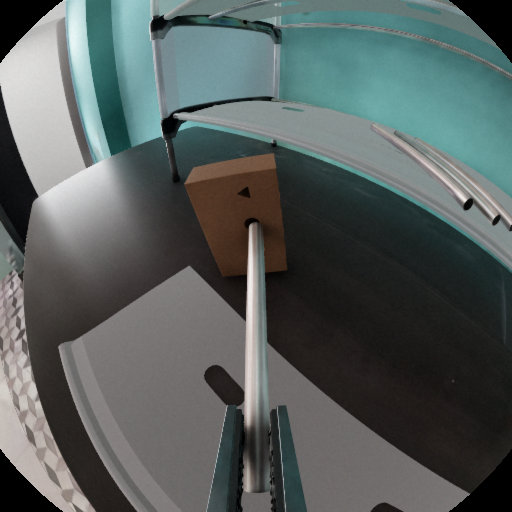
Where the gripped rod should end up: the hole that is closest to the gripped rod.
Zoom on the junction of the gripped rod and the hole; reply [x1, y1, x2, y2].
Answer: [200, 180, 300, 280]
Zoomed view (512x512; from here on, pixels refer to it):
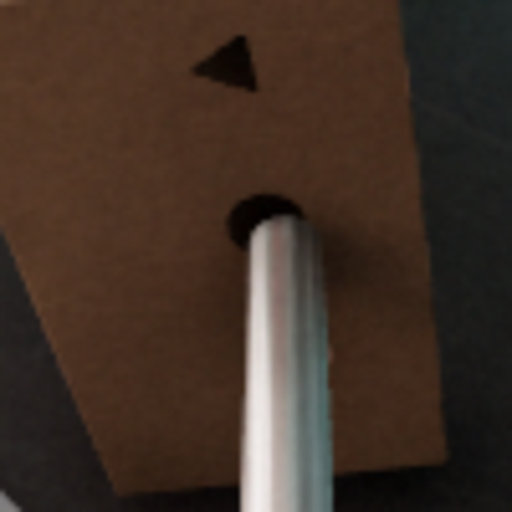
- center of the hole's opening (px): (266, 225)
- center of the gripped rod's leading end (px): (286, 244)
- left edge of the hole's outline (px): (226, 224)
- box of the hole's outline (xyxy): [227, 193, 306, 256]
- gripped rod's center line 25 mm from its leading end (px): (286, 352)
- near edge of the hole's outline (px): (267, 193)
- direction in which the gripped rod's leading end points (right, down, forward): [0.00, -0.72, 0.70]
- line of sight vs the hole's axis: 38.4°
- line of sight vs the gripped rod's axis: 38.4°
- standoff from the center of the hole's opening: 1.2 mm
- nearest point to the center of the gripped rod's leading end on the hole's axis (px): (266, 230)
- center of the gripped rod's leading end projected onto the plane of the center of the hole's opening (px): (286, 239)
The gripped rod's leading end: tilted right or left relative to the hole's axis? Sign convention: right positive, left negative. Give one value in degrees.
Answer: -0.4
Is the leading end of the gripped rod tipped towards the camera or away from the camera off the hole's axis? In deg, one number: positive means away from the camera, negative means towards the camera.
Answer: 1.0
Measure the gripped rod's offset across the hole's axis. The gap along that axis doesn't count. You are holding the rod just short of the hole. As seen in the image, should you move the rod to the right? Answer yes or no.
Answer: No
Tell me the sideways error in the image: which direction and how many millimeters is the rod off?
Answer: Right, 3.1 mm
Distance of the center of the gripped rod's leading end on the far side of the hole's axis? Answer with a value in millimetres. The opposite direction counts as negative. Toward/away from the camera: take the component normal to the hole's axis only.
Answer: 2.8
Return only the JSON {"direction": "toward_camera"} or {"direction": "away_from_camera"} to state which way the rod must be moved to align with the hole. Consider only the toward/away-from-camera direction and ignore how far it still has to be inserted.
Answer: {"direction": "toward_camera"}
